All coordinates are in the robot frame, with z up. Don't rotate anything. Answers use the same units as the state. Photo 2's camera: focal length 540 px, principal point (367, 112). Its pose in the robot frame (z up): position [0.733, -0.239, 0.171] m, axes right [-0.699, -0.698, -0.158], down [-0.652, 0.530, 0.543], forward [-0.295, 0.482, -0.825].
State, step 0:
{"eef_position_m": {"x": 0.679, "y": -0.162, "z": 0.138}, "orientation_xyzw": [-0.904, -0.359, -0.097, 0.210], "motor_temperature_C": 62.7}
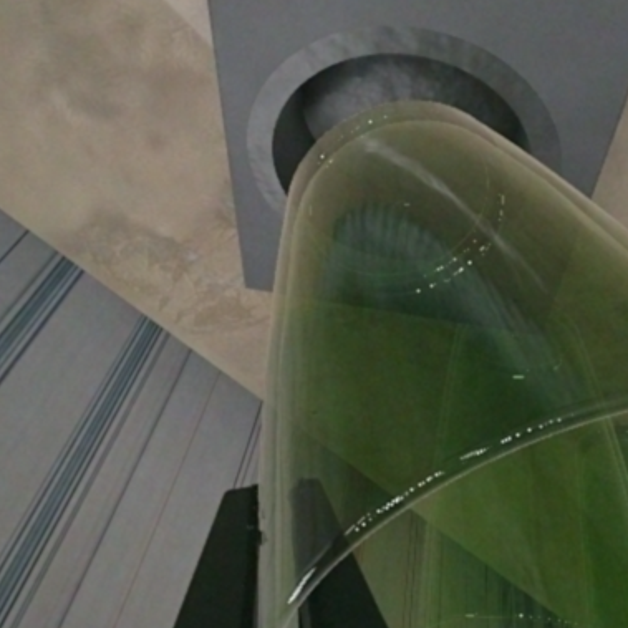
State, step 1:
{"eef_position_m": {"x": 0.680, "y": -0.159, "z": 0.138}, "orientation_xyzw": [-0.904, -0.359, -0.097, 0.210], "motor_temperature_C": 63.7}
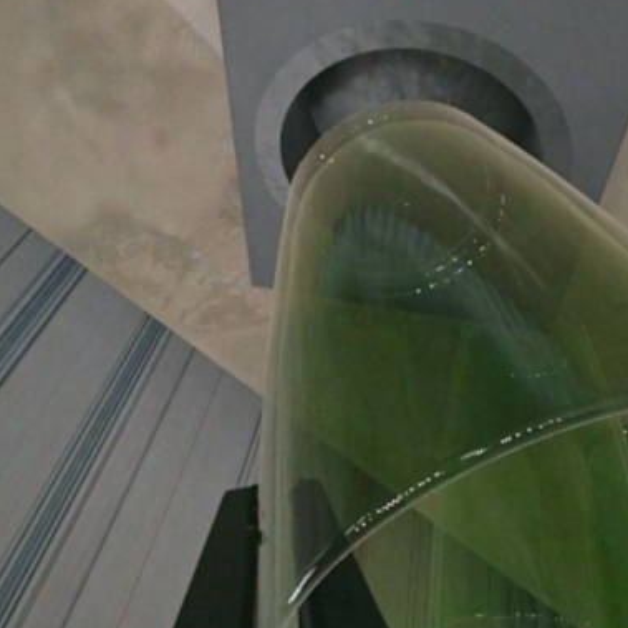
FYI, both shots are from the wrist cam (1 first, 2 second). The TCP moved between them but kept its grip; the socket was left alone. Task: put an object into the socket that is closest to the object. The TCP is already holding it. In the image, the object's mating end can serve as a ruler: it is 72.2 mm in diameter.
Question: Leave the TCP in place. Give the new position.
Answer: {"x": 0.680, "y": -0.159, "z": 0.138}
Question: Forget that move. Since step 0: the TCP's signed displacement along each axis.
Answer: {"x": 0.001, "y": 0.003, "z": 0.000}
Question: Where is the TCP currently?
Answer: {"x": 0.680, "y": -0.159, "z": 0.138}
